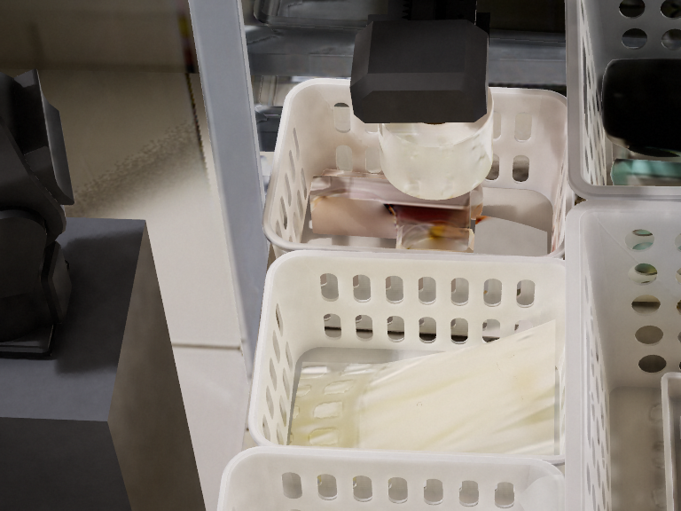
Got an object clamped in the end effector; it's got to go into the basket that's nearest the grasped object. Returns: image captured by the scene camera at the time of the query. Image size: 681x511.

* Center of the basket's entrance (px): (422, 165)
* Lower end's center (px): (436, 156)
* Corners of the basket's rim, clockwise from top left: (294, 80), (571, 95), (563, 259), (264, 240)
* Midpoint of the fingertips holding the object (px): (437, 84)
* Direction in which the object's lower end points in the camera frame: [0.06, 0.61, 0.79]
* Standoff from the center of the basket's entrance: 3.8 mm
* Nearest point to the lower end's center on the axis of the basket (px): (422, 161)
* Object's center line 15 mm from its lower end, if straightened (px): (436, 137)
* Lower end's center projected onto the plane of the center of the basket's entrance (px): (436, 161)

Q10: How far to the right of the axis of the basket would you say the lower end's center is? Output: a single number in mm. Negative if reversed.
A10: +7.2

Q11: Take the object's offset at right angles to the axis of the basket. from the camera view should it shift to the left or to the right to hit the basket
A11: to the left

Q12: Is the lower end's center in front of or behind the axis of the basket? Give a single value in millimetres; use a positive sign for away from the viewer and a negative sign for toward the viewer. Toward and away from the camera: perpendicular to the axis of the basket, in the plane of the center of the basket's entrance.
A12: +3.1

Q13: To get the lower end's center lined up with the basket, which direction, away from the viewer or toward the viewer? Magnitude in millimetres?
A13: 3.1 mm toward
